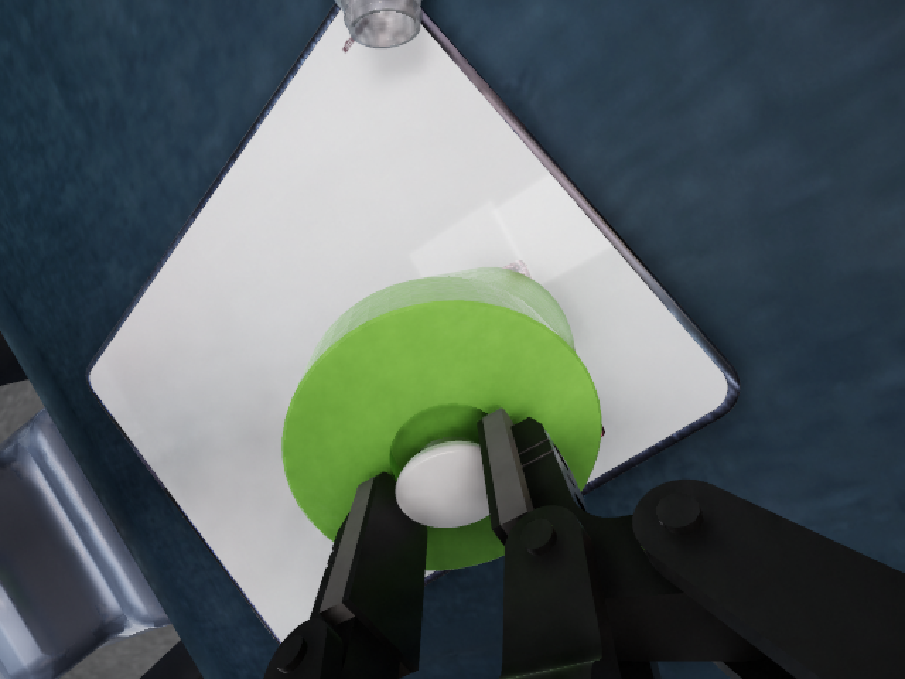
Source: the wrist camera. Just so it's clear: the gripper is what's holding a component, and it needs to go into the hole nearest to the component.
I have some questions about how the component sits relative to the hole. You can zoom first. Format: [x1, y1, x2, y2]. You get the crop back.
[320, 340, 550, 570]
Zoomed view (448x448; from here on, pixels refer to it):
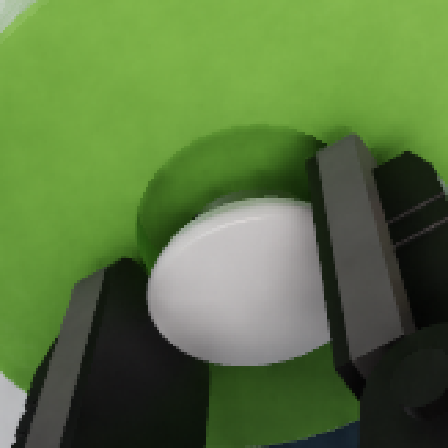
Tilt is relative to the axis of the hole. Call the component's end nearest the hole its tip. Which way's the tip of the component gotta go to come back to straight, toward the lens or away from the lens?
Away
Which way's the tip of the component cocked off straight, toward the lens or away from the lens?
Toward
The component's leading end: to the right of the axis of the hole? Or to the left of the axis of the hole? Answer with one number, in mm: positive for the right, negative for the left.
-0.2
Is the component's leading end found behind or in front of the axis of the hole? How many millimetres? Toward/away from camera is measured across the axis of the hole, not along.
in front, 0.1 mm
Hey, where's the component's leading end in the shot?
x=253, y=241
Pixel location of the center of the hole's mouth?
x=251, y=224
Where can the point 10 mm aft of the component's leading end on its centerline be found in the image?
x=262, y=302
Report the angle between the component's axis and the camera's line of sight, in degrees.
48°
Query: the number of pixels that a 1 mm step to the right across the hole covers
7.2
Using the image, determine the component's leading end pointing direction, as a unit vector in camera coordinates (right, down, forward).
[-0.13, -0.51, 0.85]
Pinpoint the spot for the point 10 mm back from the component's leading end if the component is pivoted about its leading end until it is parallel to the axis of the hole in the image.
x=262, y=292
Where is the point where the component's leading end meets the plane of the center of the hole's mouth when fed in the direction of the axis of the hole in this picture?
x=249, y=224
